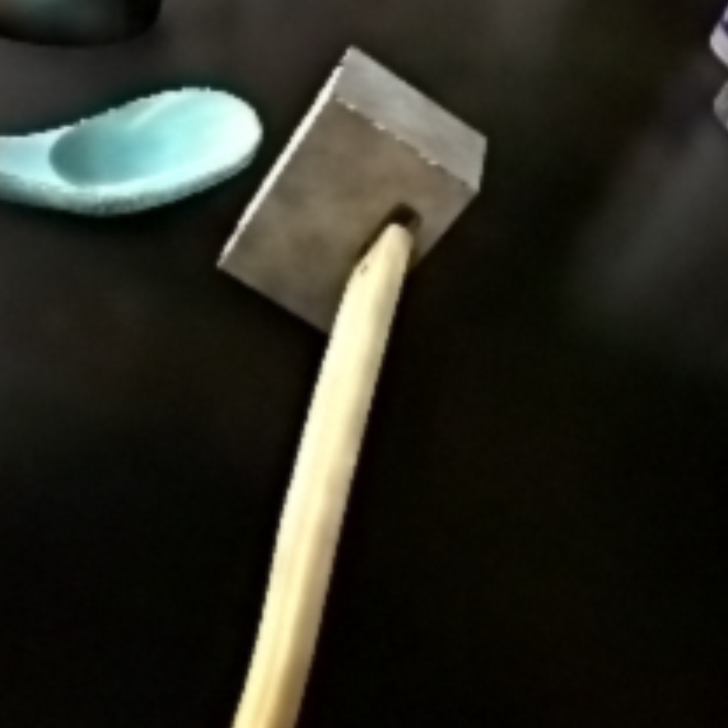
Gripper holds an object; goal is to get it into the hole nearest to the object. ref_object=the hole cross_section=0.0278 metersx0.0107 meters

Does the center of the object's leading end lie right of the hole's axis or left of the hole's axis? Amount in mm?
0.3 mm left

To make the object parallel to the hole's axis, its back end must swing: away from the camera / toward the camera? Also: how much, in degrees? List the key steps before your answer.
If it were straight, the object would be seen about 33° from end-on
It's seen about 33° from end-on
Its back end leans 33 - 33 = 0°
So: 0°

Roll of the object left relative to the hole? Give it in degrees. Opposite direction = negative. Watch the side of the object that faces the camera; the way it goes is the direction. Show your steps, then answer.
Across its leading end, its midline runs from [371, 248] to [393, 261]
Matched to the hole, that would run from [371, 248] to [393, 262]
So it's rolled about 1° left
So: +1

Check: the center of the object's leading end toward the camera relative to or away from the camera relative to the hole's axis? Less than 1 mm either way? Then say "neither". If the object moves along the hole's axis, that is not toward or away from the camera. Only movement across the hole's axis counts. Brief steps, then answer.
Leading end at [382, 255], hole at [388, 239]
Gap along the axis ≈ 1.6 mm
Pushed straight in, it lands at [383, 252]
Its miss has a component of 14.2 px away from the camera
Scale that way ≈ 2.68 px/mm
Offset = 14.2 / 2.68 = 5.3 mm
So: away

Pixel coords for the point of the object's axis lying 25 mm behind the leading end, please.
[370, 300]

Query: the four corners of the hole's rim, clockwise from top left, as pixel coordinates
[398, 198], [426, 217], [378, 277], [351, 259]

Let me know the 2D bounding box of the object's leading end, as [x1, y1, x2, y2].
[354, 223, 411, 285]

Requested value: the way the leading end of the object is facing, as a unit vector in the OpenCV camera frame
[0.20, -0.65, 0.73]
